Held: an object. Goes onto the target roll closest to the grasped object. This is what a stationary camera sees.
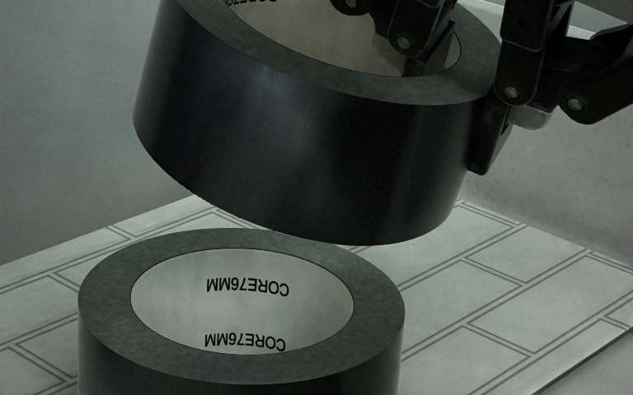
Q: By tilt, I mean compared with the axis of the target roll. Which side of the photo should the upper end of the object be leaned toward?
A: The left.

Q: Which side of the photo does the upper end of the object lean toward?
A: The right.

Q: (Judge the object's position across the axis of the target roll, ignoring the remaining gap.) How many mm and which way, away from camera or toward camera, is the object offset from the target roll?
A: 9.6 mm toward the camera.

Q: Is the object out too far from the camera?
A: No

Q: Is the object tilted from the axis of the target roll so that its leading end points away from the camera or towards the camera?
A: away

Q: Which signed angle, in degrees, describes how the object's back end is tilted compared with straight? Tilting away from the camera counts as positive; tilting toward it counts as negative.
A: -7°

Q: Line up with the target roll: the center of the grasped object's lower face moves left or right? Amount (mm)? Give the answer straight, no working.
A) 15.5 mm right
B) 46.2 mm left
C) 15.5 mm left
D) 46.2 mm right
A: C

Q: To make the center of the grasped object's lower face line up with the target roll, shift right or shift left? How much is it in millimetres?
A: left, 15.5 mm
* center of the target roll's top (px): (242, 297)
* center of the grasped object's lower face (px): (297, 148)
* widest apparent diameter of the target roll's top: 326 px
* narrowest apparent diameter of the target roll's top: 156 px
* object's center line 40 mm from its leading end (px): (332, 40)
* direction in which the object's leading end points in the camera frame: [-0.28, 0.83, 0.49]
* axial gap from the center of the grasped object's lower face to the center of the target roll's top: 60.9 mm
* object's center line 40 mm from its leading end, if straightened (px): (305, 30)
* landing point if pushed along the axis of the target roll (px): (286, 313)
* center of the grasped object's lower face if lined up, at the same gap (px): (250, 135)
